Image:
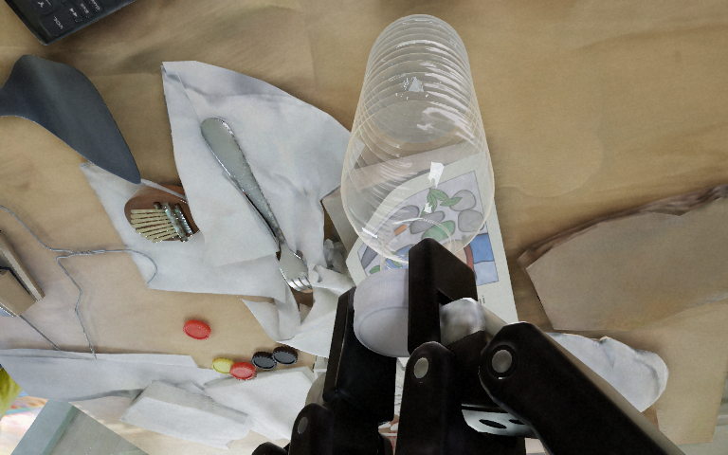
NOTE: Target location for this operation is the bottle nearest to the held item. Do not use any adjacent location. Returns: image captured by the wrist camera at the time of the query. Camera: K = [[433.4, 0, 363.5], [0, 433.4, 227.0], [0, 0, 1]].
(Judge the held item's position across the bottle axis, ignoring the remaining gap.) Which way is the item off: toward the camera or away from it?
Toward the camera, 3 mm.

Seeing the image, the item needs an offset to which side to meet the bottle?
The right
